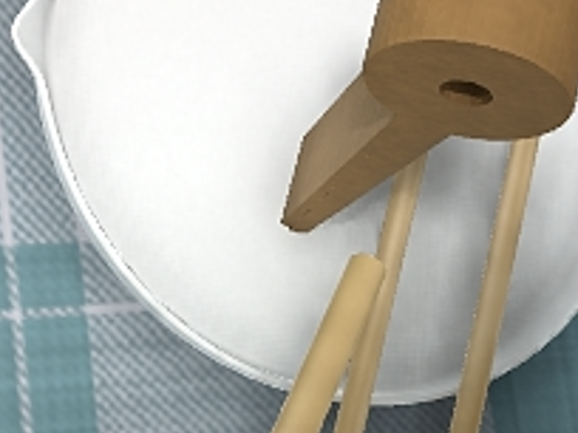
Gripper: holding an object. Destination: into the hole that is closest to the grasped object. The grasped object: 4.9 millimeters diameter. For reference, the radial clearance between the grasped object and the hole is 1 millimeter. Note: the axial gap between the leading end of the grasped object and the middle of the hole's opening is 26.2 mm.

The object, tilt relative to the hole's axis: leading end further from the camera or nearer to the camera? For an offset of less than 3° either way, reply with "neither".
further

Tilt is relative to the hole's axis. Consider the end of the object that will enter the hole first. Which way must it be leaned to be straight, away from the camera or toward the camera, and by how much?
Toward the camera, 14°

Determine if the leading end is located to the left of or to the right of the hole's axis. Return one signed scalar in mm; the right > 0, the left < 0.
-6.9

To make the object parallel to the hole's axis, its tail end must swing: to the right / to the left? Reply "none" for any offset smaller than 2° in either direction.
right

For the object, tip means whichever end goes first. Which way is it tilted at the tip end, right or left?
right

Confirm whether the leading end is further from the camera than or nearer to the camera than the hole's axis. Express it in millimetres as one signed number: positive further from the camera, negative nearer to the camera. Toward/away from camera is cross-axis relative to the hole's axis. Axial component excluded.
-2.6

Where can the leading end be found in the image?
[368, 263]

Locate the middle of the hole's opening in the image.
[465, 93]

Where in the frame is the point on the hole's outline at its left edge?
[438, 87]

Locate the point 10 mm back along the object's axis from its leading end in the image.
[340, 329]

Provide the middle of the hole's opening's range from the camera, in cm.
17.4 cm

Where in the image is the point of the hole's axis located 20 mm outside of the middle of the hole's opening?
[432, 236]

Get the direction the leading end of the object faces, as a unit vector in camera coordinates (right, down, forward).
[0.39, -0.80, 0.45]

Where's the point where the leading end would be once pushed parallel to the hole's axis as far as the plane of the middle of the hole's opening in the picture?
[415, 73]
